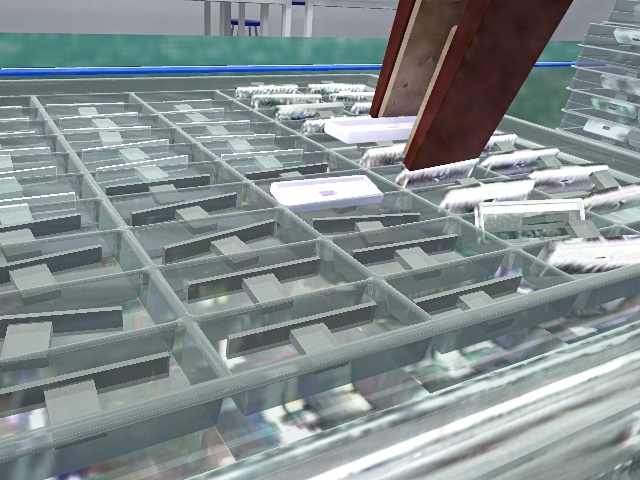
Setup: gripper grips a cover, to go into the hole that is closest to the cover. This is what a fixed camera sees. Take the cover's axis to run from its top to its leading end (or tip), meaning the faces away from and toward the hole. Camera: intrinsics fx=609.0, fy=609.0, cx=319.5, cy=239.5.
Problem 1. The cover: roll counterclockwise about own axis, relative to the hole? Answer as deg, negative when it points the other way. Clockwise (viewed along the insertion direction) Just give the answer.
-1

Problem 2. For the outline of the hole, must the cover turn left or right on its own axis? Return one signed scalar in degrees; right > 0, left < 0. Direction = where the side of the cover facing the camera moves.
1

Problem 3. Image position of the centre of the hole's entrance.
[369, 211]

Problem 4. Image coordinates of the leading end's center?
[391, 134]

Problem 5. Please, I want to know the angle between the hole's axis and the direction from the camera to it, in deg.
69

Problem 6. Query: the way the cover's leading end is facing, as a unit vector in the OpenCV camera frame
[-0.08, 0.91, 0.40]

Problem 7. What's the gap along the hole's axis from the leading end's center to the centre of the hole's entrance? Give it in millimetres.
22.1 mm

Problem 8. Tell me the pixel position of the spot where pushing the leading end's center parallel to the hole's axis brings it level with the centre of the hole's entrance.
[381, 210]
